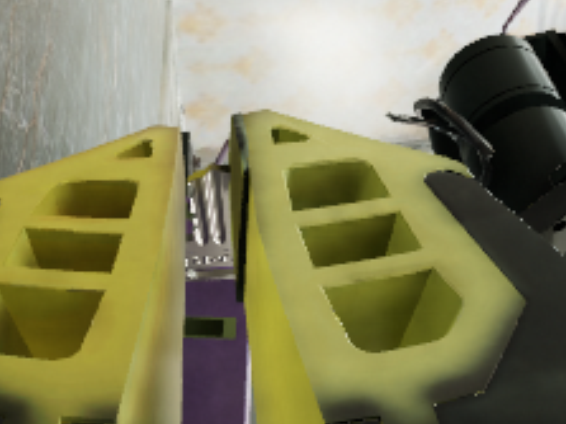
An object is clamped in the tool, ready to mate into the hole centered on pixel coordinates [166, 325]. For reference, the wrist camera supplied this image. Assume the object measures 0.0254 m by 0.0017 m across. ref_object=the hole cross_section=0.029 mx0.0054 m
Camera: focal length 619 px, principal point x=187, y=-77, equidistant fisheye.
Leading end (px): x=221, y=276
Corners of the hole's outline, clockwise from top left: x=112, y=313, x=224, y=319, x=222, y=336, x=109, y=330
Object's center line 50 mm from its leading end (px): x=210, y=171
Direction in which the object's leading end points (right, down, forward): [0.08, 0.79, 0.61]
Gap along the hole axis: 25.9 mm
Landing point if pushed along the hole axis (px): x=225, y=326
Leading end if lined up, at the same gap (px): x=154, y=275
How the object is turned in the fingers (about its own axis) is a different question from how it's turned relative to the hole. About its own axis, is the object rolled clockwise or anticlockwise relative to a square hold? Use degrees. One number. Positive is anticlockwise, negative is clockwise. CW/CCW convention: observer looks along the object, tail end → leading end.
1
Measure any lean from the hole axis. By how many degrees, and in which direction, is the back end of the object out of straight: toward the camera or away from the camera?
12°, toward the camera
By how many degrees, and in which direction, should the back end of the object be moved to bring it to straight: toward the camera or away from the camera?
12°, away from the camera
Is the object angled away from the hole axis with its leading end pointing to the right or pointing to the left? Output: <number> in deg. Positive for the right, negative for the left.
1
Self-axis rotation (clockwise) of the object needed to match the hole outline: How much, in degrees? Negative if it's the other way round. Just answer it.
6
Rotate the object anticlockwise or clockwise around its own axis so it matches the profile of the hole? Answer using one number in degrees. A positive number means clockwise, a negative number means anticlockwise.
6
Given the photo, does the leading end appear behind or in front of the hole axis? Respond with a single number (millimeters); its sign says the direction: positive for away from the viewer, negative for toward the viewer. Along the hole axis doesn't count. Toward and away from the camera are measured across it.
-2.9
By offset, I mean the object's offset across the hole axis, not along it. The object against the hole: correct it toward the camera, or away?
away
